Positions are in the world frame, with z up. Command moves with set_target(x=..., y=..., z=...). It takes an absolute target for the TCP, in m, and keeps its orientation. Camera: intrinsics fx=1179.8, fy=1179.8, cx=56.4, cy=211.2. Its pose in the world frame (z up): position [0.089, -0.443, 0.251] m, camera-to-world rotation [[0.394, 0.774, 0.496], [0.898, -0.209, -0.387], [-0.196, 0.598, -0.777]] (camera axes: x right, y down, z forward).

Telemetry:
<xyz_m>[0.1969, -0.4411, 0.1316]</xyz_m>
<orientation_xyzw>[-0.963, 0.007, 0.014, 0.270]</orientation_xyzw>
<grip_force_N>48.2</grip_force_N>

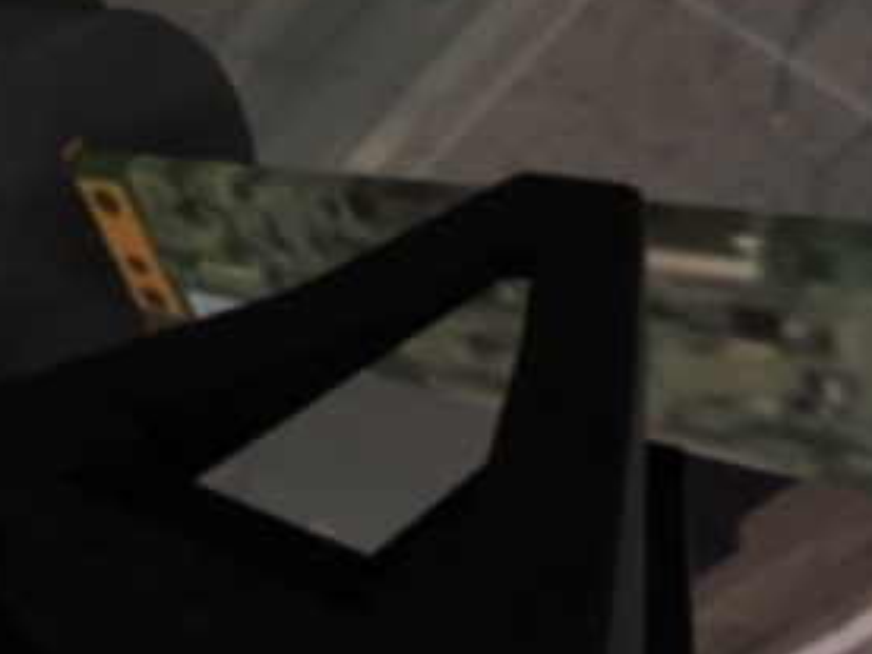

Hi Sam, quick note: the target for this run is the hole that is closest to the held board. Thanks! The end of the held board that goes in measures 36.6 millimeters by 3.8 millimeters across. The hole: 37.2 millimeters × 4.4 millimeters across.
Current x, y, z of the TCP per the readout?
[0.1969, -0.4411, 0.1316]
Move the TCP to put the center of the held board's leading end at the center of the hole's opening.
set_target(x=0.1983, y=-0.4415, z=0.1299)
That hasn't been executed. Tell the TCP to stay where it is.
set_target(x=0.1969, y=-0.4411, z=0.1316)
